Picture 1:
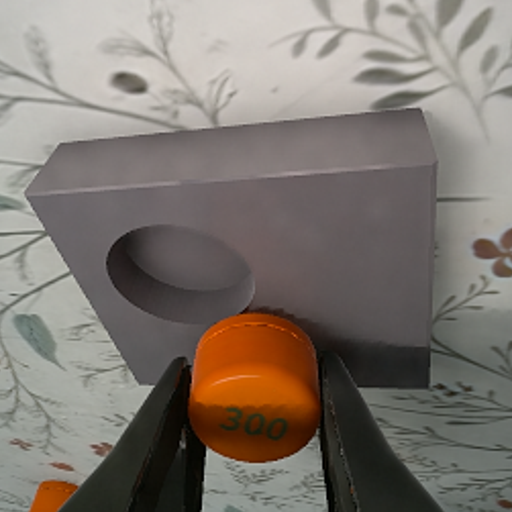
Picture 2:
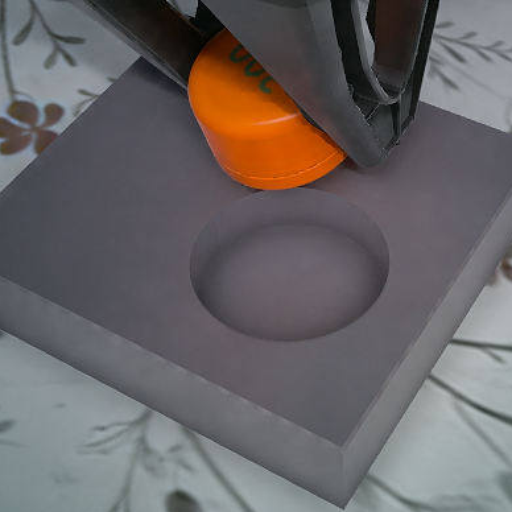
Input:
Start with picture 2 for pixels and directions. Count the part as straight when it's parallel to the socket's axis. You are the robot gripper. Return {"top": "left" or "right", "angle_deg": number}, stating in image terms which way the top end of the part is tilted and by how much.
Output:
{"top": "left", "angle_deg": 13.0}
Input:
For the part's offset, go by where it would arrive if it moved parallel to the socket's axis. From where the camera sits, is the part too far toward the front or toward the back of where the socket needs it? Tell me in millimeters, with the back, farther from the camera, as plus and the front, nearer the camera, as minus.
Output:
+28 mm
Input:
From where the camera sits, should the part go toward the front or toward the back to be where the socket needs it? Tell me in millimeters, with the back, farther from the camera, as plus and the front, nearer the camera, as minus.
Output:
-28 mm
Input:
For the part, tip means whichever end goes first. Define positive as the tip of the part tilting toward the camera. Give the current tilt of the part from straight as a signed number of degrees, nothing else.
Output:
-6.3
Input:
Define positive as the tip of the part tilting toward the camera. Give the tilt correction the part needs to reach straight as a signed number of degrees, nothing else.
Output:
6.3
